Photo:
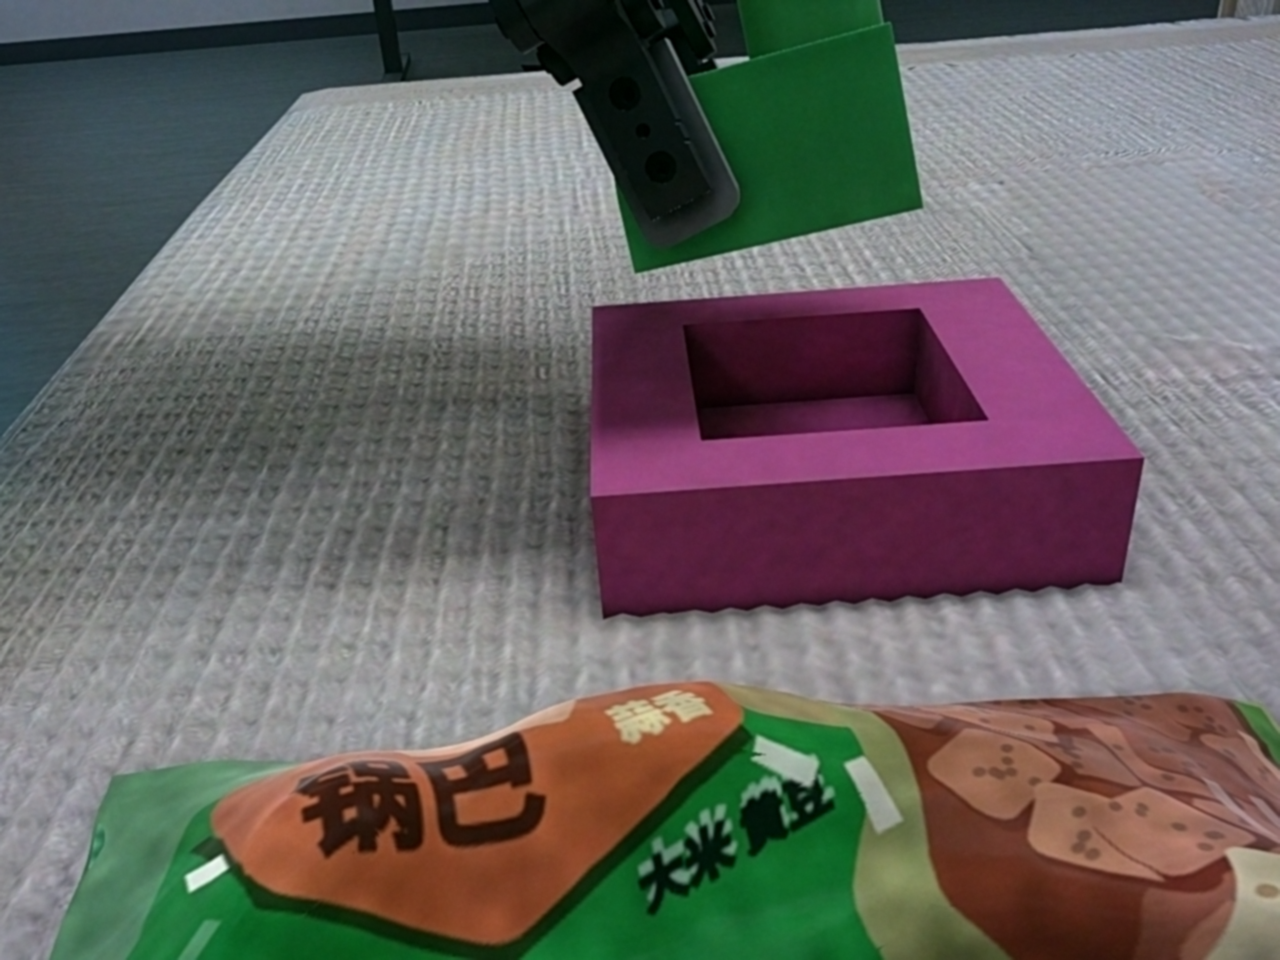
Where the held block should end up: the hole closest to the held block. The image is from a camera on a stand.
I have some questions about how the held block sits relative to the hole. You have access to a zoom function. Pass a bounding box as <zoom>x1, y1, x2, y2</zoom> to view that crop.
<zoom>480, 0, 1260, 780</zoom>
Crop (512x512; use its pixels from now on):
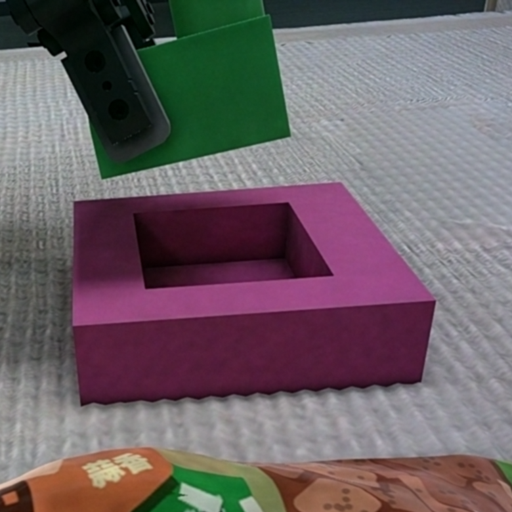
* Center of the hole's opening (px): (224, 241)
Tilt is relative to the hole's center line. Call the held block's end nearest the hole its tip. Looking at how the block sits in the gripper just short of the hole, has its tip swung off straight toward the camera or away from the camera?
Its tip has swung 16° toward the camera.
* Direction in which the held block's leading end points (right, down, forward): [0.23, 0.94, 0.24]
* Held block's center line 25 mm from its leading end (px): (186, 81)
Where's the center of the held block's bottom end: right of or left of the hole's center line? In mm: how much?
Left, 9 mm
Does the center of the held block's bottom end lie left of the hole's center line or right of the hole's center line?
Left
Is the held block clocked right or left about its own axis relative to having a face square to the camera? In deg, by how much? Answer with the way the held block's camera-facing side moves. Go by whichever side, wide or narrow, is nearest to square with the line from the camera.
Left, 5°
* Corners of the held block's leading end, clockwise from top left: (101, 180), (131, 162), (286, 126), (291, 136)
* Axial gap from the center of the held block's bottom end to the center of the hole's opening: 34 mm
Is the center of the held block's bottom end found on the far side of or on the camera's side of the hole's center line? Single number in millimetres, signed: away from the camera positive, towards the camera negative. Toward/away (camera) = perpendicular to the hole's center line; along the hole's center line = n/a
5
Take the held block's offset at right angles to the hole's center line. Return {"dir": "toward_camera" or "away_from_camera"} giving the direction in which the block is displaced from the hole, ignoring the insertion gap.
{"dir": "away_from_camera"}
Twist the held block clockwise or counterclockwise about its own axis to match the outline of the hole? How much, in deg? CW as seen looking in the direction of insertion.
Counterclockwise, 11°
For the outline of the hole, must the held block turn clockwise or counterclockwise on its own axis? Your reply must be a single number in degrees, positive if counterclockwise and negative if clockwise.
11
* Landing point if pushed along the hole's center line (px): (200, 235)
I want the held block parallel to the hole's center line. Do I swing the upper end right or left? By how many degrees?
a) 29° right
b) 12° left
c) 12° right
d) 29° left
c
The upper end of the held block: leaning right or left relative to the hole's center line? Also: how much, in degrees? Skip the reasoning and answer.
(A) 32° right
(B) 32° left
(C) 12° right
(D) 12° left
D
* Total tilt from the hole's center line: 20°
